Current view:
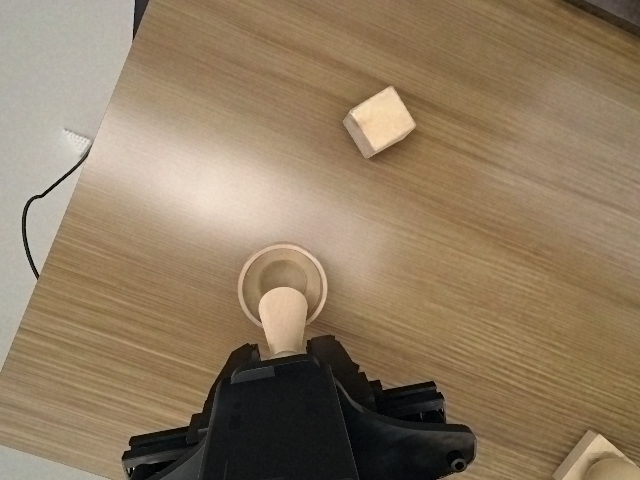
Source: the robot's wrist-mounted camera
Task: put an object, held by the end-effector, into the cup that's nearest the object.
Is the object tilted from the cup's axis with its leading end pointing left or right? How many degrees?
left, 1°
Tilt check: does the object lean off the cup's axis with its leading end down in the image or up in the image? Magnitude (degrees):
up, 23°
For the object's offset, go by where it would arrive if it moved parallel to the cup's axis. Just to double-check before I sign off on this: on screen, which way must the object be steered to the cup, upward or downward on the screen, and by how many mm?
Upward, 8.9 mm
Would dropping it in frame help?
No
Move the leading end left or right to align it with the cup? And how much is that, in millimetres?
0.0 mm
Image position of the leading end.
(283, 307)
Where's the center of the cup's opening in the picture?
(283, 288)
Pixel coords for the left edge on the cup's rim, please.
(242, 289)
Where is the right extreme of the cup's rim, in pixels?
(323, 287)
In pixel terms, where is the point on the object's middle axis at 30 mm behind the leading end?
(285, 345)
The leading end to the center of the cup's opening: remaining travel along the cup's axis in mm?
Unclear when looking along the axis: roughly 0 to 16 mm. A look from the side would help.
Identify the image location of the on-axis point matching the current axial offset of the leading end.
(283, 290)
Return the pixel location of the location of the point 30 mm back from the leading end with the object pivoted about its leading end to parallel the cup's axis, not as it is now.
(283, 320)
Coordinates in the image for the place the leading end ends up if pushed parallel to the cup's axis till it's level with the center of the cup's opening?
(283, 305)
